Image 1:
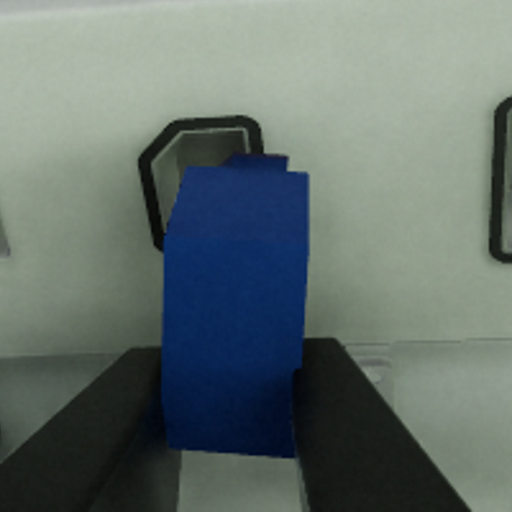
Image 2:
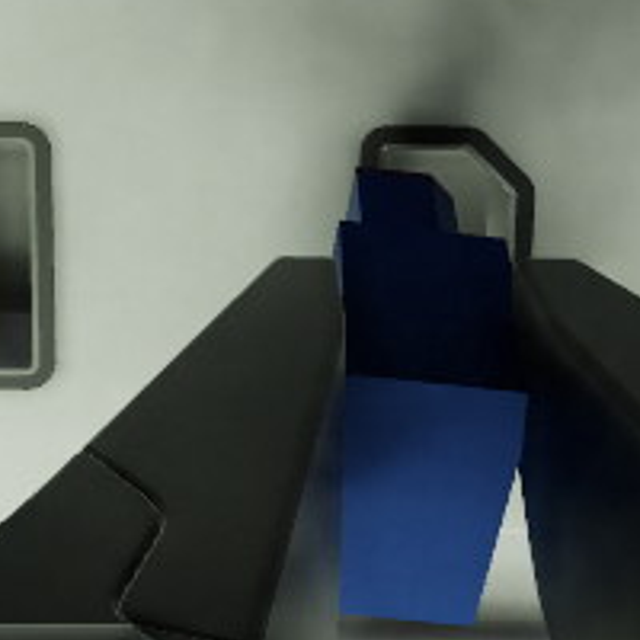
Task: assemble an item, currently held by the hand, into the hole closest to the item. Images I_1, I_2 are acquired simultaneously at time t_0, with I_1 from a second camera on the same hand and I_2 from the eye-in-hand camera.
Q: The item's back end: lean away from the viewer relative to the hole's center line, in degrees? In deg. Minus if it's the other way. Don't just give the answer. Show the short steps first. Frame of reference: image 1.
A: If it were straight, the item would be seen about 40° from end-on
It's seen about 25° from end-on
Its back end leans 40 - 25 = 15° toward the viewer, so its leading end points away from the viewer
Answer: -15
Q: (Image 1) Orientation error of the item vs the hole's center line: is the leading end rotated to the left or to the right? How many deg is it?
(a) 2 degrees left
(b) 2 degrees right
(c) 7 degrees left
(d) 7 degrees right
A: b
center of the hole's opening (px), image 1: (209, 202)
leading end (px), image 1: (248, 222)
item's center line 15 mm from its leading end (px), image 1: (240, 287)
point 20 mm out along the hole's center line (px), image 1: (195, 332)
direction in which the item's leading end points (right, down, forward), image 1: [0.08, -0.30, 0.95]
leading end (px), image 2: (388, 257)
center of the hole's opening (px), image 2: (441, 257)
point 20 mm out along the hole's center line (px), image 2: (472, 371)
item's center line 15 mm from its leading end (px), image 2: (401, 388)
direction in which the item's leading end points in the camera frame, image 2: [-0.01, -0.47, 0.88]
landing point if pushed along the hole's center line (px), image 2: (386, 244)
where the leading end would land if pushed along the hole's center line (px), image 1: (249, 208)
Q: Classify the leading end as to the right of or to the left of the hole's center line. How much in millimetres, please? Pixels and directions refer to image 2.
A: 4.1 mm left
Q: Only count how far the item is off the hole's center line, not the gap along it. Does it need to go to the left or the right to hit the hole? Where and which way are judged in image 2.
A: right
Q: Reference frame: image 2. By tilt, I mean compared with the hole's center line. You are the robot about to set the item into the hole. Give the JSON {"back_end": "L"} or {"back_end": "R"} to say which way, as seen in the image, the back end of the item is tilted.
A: {"back_end": "L"}
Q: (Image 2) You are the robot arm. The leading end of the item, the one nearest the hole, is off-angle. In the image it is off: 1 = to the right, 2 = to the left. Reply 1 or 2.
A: 1
